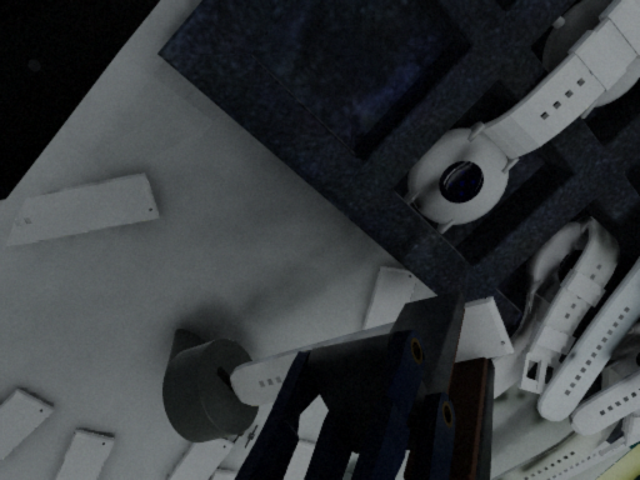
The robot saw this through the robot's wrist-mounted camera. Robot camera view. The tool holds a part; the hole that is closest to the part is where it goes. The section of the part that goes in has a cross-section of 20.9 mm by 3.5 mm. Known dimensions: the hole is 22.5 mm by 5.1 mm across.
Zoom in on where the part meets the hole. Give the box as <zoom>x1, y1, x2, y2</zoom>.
<zoom>180, 340, 310, 470</zoom>
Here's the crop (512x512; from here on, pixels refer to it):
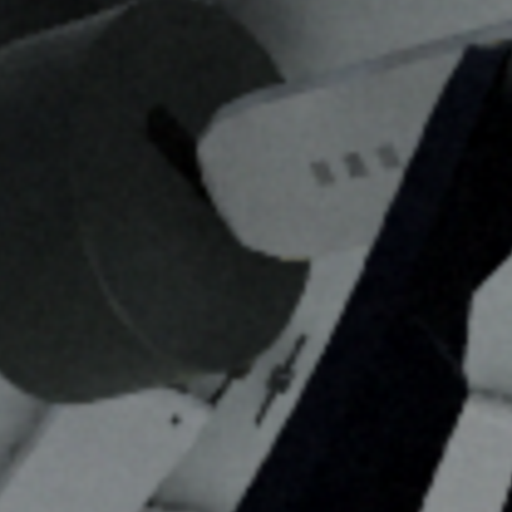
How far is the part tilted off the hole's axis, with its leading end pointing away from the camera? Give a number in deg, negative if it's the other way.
0.4
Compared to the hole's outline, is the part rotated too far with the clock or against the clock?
with
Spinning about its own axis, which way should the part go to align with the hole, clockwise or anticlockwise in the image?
It should go anticlockwise.
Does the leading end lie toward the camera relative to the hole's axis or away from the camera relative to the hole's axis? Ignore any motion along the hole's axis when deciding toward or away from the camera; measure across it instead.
toward
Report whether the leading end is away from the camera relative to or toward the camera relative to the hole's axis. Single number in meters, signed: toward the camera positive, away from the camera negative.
0.0049
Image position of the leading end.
[213, 193]
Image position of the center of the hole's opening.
[204, 175]
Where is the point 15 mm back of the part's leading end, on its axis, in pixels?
[317, 168]
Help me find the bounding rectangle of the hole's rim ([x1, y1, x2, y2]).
[141, 97, 264, 251]
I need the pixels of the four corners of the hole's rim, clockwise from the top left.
[156, 97], [264, 216], [252, 251], [141, 131]
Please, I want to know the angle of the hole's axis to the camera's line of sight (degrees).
51.2°
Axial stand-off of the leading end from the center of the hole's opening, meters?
0.0046 m
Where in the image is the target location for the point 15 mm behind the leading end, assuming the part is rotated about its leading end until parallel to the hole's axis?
[317, 164]
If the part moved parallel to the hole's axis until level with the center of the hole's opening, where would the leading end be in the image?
[182, 201]
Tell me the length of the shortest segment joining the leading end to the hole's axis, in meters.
0.0054 m
